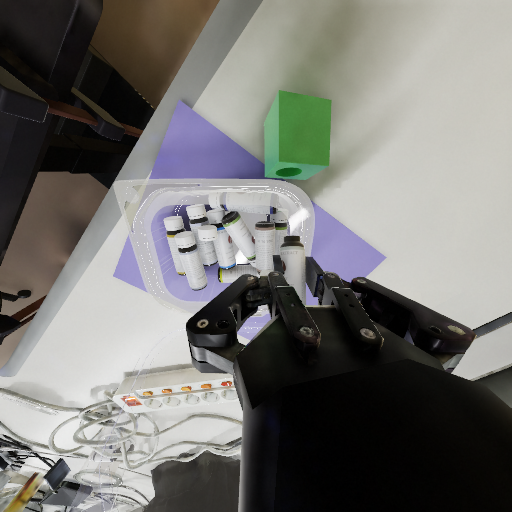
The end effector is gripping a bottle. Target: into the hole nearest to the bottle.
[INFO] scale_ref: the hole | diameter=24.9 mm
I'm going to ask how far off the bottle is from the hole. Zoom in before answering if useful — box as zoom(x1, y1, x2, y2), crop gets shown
zoom(210, 110, 410, 310)
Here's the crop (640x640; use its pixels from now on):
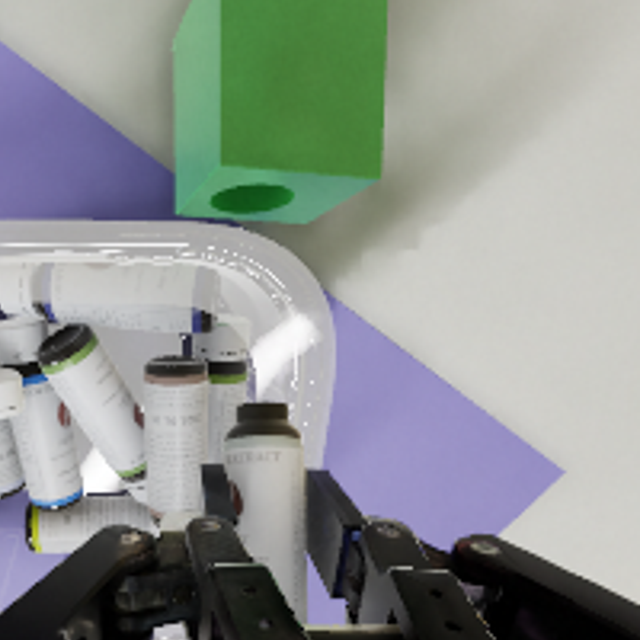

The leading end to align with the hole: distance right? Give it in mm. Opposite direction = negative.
-3.7

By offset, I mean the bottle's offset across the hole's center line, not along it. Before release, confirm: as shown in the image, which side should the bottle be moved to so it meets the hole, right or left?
Left

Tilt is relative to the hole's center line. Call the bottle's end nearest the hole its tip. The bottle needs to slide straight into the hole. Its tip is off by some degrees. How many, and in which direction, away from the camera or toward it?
14 degrees, away from the camera.

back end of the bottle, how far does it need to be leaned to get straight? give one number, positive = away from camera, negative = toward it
+14°

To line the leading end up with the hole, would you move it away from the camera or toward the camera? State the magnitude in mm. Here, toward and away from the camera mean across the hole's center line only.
Hard to tell from this view: probably between 2.0 mm toward and 10.0 mm away. A closer look or another angle would help.

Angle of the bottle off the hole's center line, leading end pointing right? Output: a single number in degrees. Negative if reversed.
-1

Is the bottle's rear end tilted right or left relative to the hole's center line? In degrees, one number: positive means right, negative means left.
1

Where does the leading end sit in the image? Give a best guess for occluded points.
[261, 407]

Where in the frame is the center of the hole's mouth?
[251, 199]

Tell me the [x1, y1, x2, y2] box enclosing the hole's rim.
[209, 184, 294, 213]

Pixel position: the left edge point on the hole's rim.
[209, 203]

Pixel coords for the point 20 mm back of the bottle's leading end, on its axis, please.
[262, 473]

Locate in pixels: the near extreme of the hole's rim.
[250, 184]

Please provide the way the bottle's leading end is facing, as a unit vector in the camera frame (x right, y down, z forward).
[0.01, -0.99, 0.13]

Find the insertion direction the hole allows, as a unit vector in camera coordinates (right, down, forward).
[-0.01, -0.99, -0.12]

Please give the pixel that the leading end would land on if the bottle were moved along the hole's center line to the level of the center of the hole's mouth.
[264, 194]

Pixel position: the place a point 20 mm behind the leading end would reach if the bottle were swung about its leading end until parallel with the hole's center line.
[261, 473]
